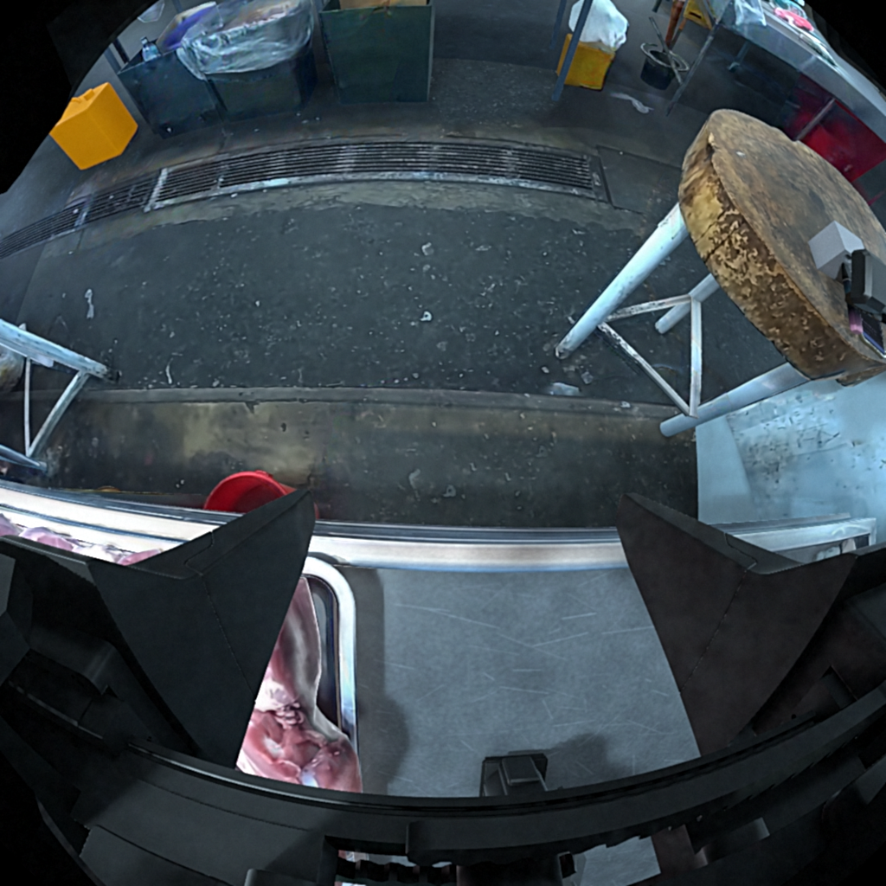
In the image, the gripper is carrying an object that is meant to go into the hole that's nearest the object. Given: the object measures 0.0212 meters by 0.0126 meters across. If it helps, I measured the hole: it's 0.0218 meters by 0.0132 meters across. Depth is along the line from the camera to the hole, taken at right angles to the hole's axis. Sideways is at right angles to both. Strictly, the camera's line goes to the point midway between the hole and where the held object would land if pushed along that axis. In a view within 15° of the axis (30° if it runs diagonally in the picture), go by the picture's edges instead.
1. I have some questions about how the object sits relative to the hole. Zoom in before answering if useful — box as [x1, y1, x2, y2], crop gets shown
[786, 240, 886, 340]
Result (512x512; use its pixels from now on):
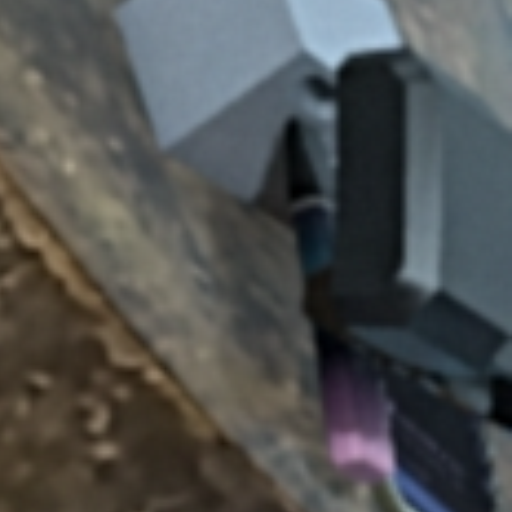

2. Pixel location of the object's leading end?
(302, 125)

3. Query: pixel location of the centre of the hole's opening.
(319, 97)

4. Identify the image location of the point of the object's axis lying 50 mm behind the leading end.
(336, 296)

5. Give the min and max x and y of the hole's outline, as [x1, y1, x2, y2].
[286, 74, 351, 119]

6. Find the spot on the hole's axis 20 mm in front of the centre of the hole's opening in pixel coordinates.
(340, 160)

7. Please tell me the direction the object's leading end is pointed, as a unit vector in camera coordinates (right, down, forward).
[0.12, -0.99, 0.04]

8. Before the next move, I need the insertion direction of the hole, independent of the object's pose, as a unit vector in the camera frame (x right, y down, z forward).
[0.13, -0.98, 0.17]

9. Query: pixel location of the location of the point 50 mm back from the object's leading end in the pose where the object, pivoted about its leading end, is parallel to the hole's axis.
(351, 287)

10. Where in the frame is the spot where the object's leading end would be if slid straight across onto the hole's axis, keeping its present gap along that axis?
(320, 99)

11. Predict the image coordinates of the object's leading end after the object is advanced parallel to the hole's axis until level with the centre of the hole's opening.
(301, 123)

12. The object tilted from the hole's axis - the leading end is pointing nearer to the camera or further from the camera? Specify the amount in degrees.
Nearer, 4°

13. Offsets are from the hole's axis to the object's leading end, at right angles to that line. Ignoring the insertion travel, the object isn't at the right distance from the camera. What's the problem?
It's too far from the camera.

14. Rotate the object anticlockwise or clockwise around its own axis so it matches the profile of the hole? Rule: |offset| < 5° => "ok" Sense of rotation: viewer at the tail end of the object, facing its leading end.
ok

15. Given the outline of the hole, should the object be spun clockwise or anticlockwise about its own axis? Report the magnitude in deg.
0°

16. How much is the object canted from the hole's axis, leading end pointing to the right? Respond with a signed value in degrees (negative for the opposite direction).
6

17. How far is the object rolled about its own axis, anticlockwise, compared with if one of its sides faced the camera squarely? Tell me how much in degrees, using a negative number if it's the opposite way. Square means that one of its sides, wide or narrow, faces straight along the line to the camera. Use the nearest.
31
